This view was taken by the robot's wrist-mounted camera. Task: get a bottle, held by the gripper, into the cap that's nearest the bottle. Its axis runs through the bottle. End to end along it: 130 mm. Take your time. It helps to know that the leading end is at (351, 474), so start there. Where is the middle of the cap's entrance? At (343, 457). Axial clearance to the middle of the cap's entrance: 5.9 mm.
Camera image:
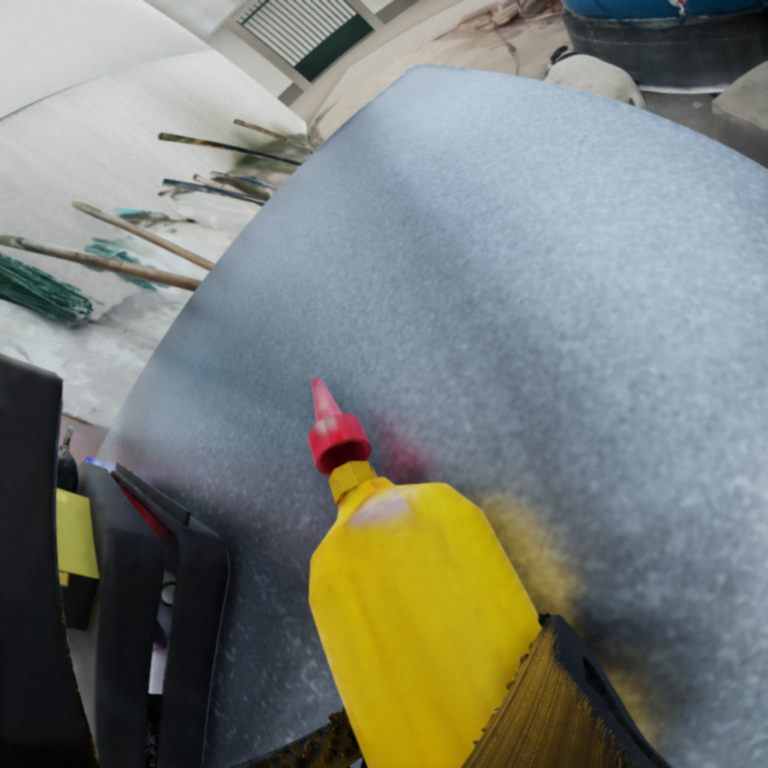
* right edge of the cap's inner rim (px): (368, 448)
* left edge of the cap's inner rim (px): (319, 466)
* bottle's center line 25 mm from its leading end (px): (376, 542)
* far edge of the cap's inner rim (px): (348, 470)
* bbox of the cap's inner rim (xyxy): [318, 441, 367, 472]
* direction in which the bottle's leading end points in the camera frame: [-0.33, -0.66, 0.68]
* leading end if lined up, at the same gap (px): (349, 472)
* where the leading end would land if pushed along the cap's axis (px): (346, 460)
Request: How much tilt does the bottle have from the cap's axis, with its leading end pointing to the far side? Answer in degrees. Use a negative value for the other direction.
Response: 1
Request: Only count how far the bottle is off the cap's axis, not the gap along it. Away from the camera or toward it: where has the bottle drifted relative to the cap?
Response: Away from it
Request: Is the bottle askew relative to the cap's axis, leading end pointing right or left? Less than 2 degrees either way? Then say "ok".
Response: ok
